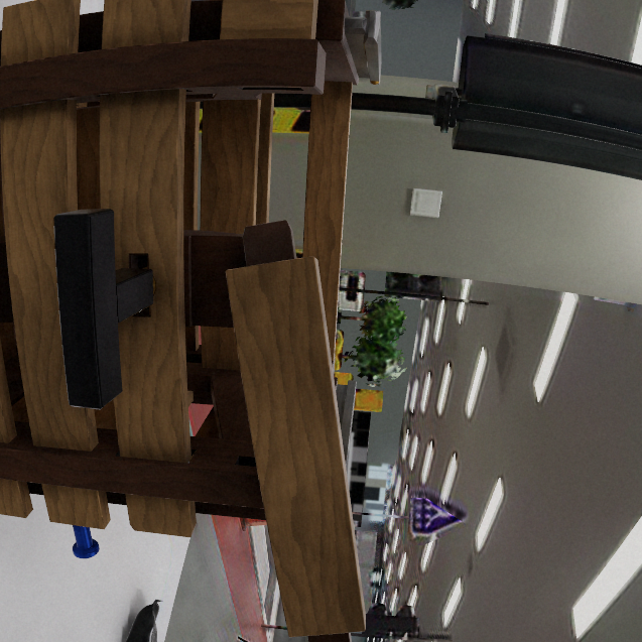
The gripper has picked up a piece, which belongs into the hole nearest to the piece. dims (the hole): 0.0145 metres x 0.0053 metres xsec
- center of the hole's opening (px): x=270, y=88
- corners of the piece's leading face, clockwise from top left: x=242, y=226, x=287, y=219, x=290, y=221, x=246, y=228
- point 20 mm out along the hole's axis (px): x=266, y=165
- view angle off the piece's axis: 82 degrees
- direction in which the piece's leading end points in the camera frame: [-0.13, -0.95, -0.27]
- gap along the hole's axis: 35 mm
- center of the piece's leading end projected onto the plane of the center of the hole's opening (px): x=272, y=86

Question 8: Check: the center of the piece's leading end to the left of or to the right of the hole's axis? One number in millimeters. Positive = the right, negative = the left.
1

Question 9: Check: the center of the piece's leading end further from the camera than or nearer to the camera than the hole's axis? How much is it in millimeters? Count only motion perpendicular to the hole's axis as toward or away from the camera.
Hard to tell from this view: somewhere between 11 mm nearer and 0 mm. A closer look or another angle would help.

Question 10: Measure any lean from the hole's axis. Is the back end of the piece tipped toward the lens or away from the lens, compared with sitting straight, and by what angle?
Toward the lens, 15°

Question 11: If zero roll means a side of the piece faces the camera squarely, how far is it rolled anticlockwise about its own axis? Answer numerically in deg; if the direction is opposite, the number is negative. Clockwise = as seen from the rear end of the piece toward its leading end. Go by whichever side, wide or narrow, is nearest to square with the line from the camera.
9
